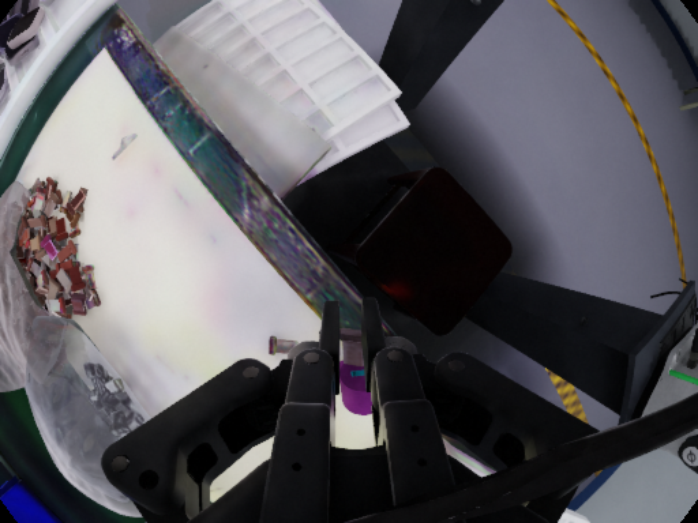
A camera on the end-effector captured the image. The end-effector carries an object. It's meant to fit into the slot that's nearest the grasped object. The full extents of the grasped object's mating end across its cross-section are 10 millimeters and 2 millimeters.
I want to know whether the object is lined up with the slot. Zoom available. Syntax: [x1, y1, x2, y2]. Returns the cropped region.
[300, 300, 440, 440]
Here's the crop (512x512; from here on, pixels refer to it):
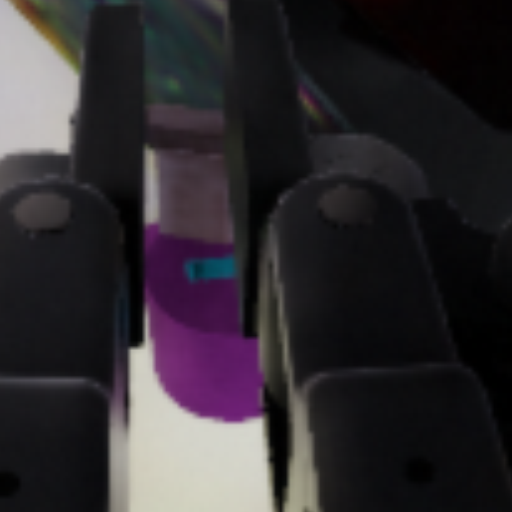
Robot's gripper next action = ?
Swing the object's rear end 11 degrees closer to the camera, pivoting on its leading end. Turn it 24 degrees counterclockwise, as seen from its rear end. Move the object 4.9 mm right and 0.7 mm farther from the camera. Then guide it straight in.
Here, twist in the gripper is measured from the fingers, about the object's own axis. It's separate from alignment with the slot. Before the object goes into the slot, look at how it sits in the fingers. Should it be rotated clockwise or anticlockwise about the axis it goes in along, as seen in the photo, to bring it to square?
It should be rotated anticlockwise.
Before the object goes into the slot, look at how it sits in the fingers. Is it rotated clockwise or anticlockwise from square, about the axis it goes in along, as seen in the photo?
It's rotated clockwise from square.
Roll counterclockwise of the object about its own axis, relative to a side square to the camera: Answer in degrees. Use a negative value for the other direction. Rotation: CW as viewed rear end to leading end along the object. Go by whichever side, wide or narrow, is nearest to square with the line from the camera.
-18
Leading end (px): (195, 236)
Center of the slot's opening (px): (231, 266)
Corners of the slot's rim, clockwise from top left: (190, 262), (268, 252), (272, 269), (193, 279)
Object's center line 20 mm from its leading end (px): (191, 113)
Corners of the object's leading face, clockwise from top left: (162, 226), (232, 238), (228, 246), (158, 235)
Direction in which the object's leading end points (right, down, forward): [0.03, 0.95, 0.30]
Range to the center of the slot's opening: 15.4 cm
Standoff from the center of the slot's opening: 7.7 mm
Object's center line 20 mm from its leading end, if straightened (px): (189, 132)
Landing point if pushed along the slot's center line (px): (197, 271)
